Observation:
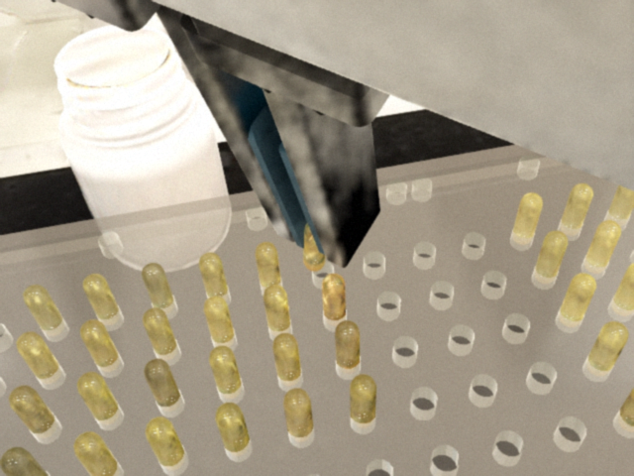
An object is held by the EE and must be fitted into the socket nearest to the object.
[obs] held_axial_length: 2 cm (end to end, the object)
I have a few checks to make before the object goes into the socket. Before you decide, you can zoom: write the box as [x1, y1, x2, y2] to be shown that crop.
[260, 220, 360, 320]
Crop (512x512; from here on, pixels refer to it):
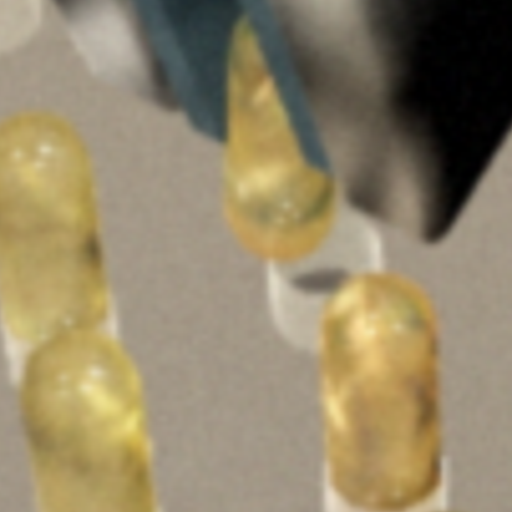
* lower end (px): [280, 240]
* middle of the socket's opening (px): [324, 250]
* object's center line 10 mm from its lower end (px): [282, 124]
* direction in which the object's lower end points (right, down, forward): [-0.01, 0.64, 0.77]
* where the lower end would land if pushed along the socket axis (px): [285, 302]
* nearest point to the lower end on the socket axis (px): [320, 187]
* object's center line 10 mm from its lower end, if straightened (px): [271, 116]

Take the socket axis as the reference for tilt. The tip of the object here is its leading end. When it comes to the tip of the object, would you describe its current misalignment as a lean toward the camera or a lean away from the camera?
Away

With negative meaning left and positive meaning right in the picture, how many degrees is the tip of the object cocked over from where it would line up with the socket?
-3°

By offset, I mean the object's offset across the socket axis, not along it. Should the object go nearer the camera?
No

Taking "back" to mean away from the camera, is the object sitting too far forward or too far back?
too far forward

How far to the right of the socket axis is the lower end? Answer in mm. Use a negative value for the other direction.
-2
